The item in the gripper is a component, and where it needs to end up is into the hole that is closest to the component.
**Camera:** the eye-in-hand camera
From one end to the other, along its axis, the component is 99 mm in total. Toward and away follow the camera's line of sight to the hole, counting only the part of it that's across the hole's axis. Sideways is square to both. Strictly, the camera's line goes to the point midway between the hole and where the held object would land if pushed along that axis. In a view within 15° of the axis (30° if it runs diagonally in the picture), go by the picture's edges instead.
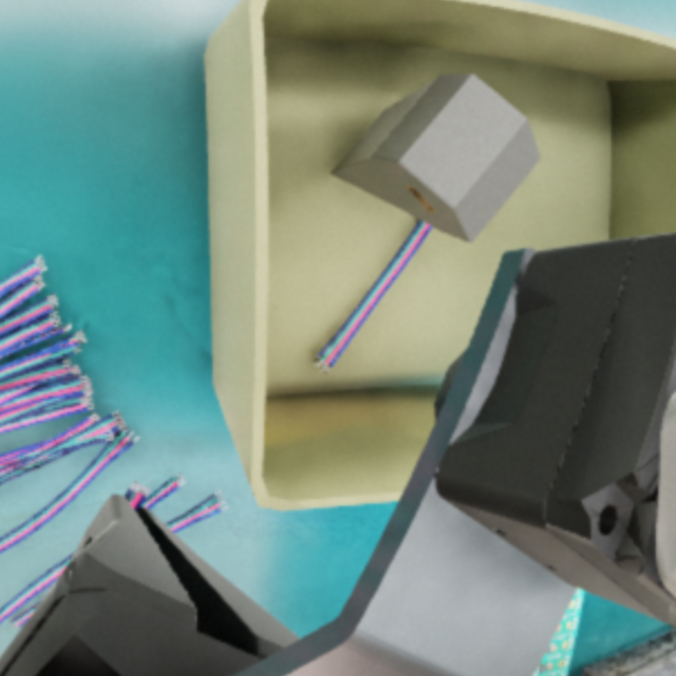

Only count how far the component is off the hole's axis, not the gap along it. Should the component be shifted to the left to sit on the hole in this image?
No

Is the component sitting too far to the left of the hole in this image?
Yes

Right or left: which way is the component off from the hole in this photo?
It's off to the left.

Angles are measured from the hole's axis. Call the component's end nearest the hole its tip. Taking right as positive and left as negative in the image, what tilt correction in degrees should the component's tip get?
10°

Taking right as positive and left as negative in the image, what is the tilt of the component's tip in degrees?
-10°
